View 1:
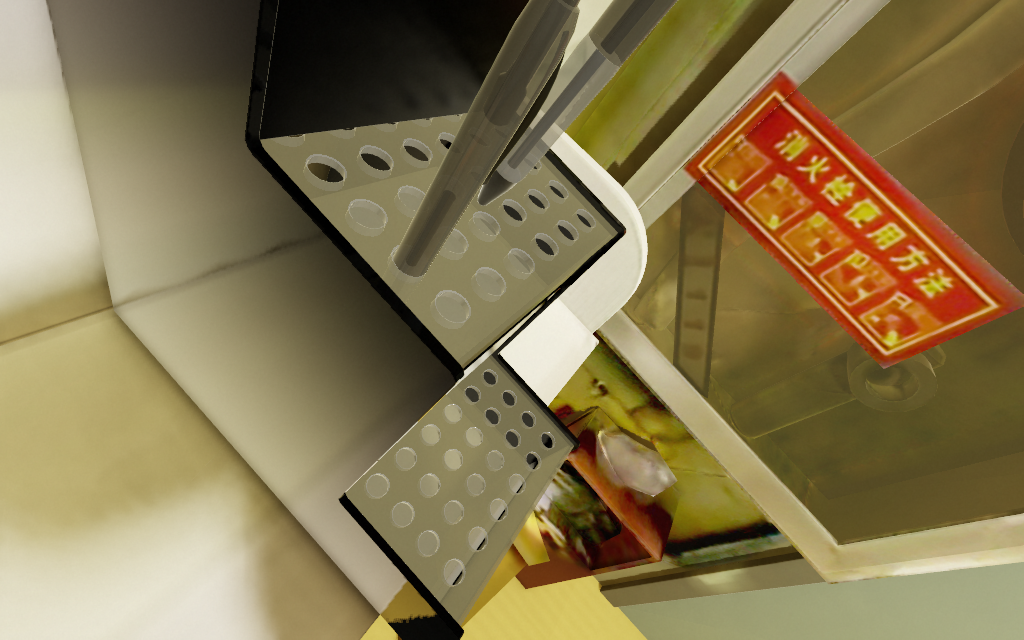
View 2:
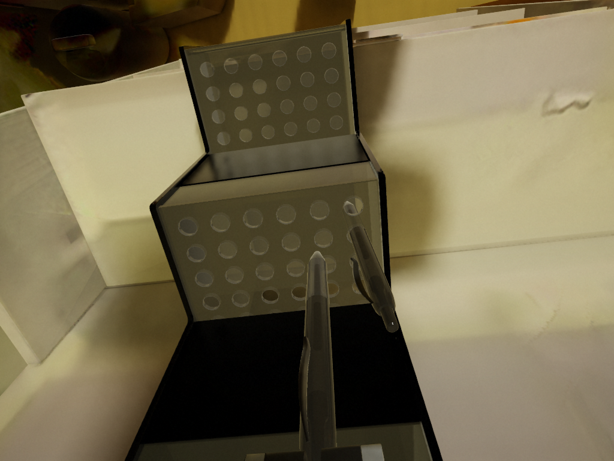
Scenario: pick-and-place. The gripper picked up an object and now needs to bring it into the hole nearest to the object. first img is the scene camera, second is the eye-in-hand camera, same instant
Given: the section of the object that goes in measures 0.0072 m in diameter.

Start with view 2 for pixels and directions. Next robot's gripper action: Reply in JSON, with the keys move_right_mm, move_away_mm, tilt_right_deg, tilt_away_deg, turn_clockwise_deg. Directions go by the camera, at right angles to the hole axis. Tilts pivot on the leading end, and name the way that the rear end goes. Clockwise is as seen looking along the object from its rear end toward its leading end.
{"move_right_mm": 4.0, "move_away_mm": -0.5, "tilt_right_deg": 0, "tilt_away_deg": 6, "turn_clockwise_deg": 0}
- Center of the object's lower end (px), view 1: [480, 202]
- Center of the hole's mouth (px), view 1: [452, 239]
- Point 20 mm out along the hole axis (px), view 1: [480, 196]
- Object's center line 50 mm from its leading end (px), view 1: [590, 67]
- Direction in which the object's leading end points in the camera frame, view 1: [-0.57, 0.46, 0.68]
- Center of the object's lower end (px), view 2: [317, 253]
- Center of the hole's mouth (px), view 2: [323, 239]
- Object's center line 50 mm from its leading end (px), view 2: [317, 299]
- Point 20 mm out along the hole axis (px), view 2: [324, 255]
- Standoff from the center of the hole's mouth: 1.59 cm
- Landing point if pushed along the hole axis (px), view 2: [317, 240]
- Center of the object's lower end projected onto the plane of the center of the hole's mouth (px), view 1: [459, 236]
